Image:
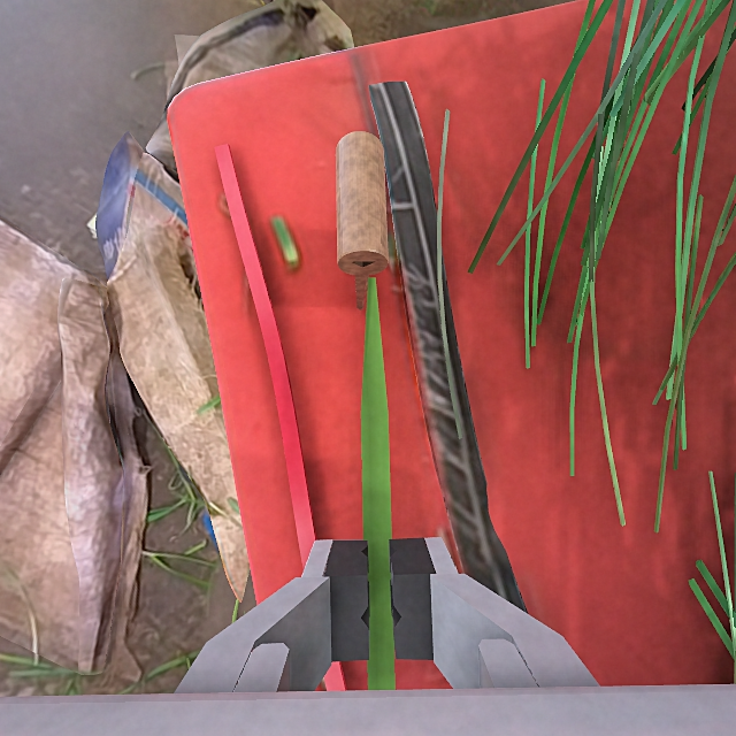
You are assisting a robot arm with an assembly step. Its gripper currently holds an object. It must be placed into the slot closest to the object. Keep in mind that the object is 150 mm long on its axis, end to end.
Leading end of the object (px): (371, 277)
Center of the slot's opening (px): (363, 264)
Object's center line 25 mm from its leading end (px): (374, 366)
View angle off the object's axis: 70°
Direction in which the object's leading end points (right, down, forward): [-0.03, -1.00, 0.04]
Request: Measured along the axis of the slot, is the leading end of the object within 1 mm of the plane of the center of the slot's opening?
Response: No
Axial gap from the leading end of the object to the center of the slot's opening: 6.2 mm
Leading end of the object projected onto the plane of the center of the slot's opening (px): (371, 257)
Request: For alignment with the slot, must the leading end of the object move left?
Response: Yes
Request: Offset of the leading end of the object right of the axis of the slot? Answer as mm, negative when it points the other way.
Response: 2.4
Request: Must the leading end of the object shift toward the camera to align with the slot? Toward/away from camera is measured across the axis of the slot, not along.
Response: No
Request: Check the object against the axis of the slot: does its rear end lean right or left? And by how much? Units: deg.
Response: 0°
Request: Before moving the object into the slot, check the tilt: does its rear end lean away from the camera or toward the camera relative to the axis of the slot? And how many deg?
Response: 5° away
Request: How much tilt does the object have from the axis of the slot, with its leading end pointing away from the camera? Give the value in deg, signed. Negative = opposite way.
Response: -5
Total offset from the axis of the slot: 4.6 mm
